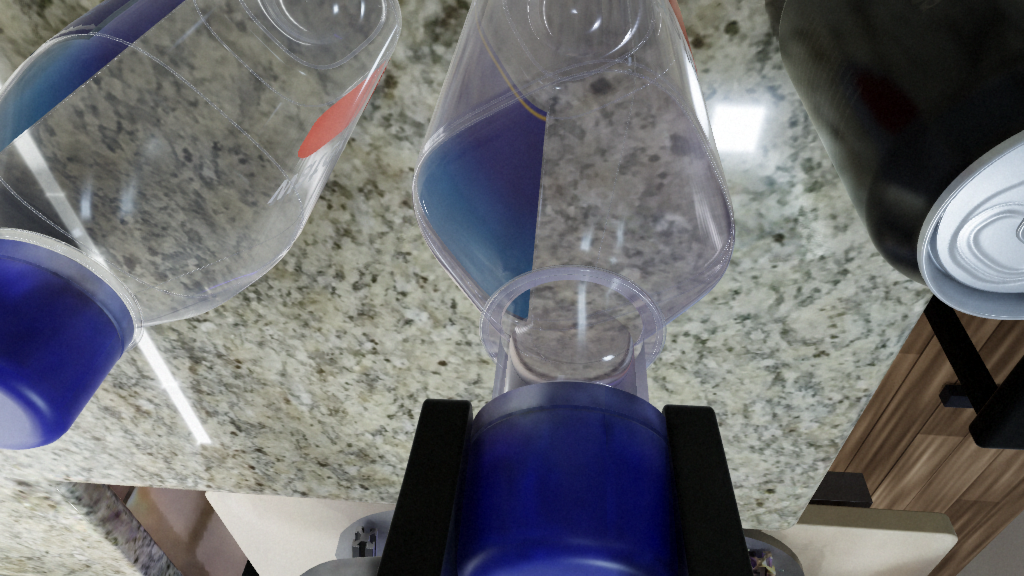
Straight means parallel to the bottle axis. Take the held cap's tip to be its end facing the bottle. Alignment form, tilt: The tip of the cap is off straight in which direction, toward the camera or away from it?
The tip is off straight by 4° toward the camera.
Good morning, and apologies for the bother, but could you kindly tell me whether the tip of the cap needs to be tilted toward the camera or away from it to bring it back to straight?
Away
